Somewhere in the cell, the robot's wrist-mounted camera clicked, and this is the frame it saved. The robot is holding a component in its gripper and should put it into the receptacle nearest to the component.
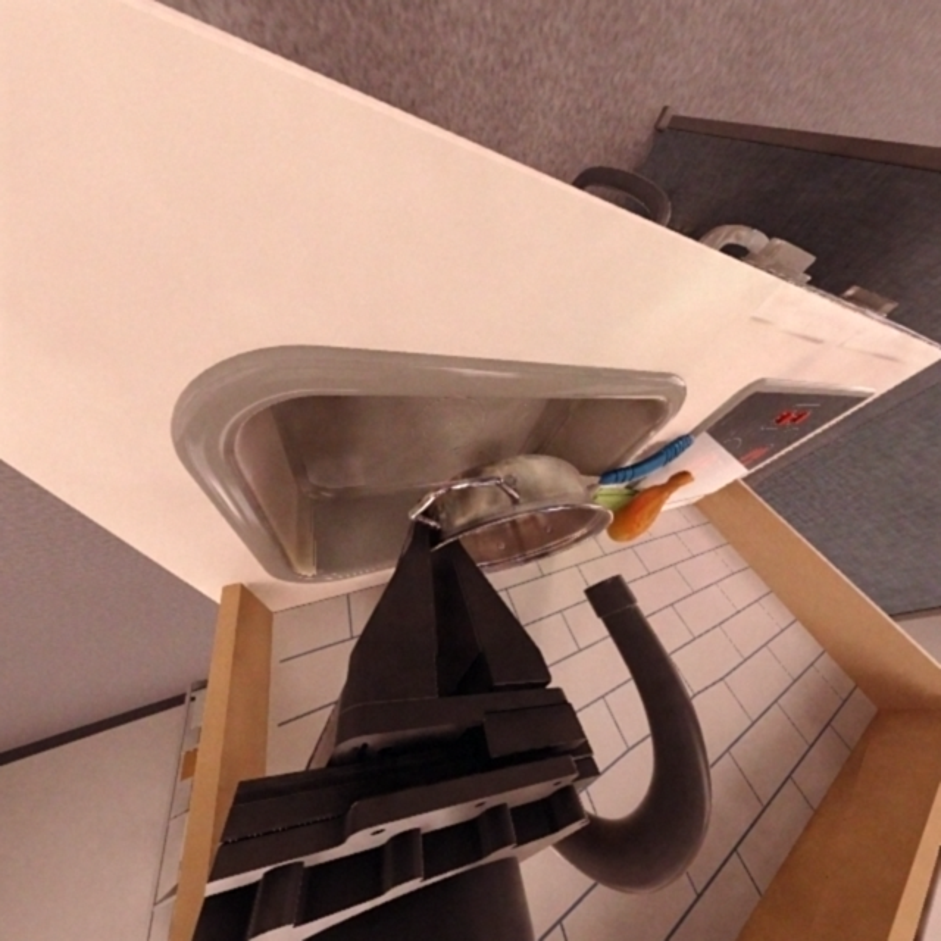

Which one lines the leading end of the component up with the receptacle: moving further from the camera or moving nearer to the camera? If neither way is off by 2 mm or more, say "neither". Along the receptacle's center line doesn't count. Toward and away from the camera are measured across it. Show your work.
Leading end at [496, 496], receptacle at [479, 500]
Gap along the axis ≈ 9.1 mm
Pushed straight in, it lands at [491, 483]
Its miss has a component of 11.2 px nearer to the camera
Scale that way ≈ 0.74 px/mm
Offset = 11.2 / 0.74 = 15.1 mm
=> Further
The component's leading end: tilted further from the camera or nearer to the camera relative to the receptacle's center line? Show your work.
If it were straight, the component would be seen about 65° from end-on
It's seen about 67° from end-on
Its rear end leans 67 - 65 = 2° further from the camera, so its leading end points nearer to the camera
=> Nearer
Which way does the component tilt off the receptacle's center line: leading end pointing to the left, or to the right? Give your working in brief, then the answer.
Leading end at [496, 496]
30 mm back along its center line: [512, 547]
If it were straight, that would be at [519, 544]
The difference has a component of 7.8 px to the left
At about 1.95 px/mm, that's 7.8 / 1.95 = 4.0 mm
Its rear end leans asin(4.0 / 30) = 8° that way, so its leading end points to the right
=> Right
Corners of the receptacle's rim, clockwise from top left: [177, 391], [689, 398], [554, 527], [299, 588]
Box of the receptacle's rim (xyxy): [177, 391, 689, 588]
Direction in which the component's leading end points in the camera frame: [-0.21, -0.84, 0.50]
